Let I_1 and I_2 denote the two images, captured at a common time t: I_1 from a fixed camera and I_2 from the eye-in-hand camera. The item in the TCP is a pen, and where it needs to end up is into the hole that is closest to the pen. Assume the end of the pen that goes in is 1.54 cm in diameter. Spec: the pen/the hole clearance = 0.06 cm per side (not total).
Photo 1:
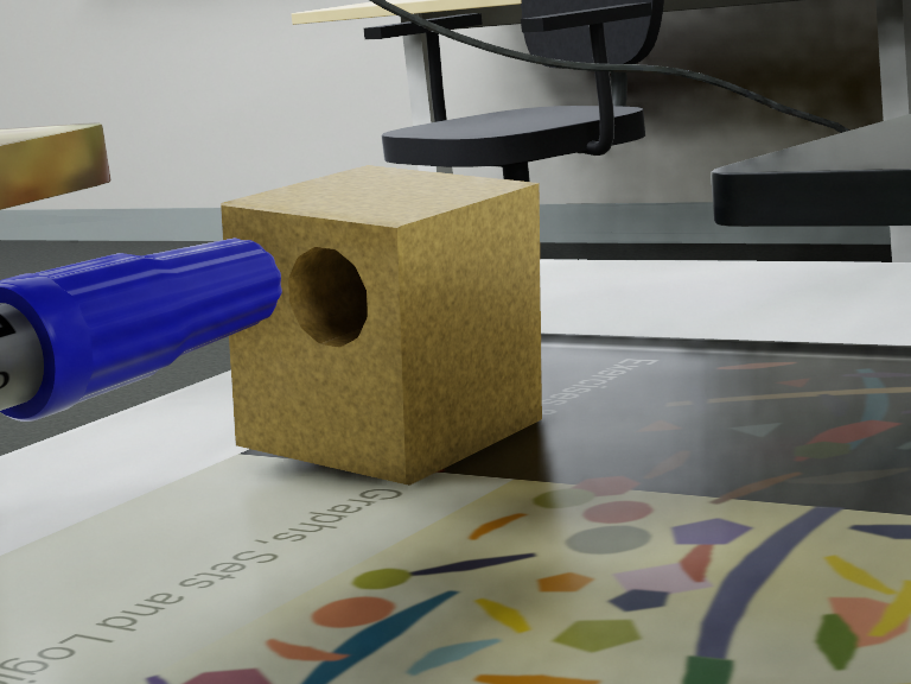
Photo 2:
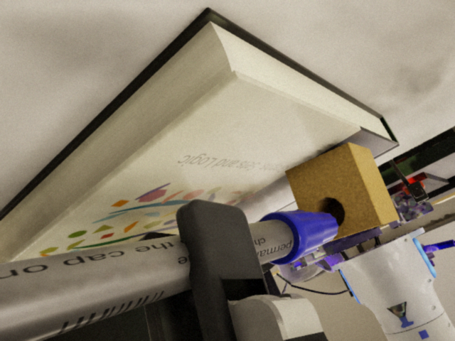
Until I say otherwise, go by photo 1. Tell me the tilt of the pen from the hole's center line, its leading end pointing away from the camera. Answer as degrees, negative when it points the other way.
0
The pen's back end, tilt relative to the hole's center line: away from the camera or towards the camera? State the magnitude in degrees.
0°
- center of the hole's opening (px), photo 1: [327, 297]
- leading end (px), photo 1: [253, 279]
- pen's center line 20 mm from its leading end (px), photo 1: [163, 306]
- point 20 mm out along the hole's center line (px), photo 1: [245, 325]
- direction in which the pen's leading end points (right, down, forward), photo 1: [0.57, -0.23, 0.79]
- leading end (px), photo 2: [325, 226]
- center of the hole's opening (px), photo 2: [328, 213]
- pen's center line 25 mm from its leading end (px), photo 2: [304, 231]
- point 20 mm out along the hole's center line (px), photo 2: [313, 215]
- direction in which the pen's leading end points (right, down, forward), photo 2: [0.57, 0.03, 0.82]
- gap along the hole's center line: 15.5 mm
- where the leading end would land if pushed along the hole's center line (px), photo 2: [336, 223]
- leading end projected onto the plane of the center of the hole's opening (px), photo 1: [316, 259]
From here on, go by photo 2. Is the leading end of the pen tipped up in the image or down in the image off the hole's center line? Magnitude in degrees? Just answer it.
1° up
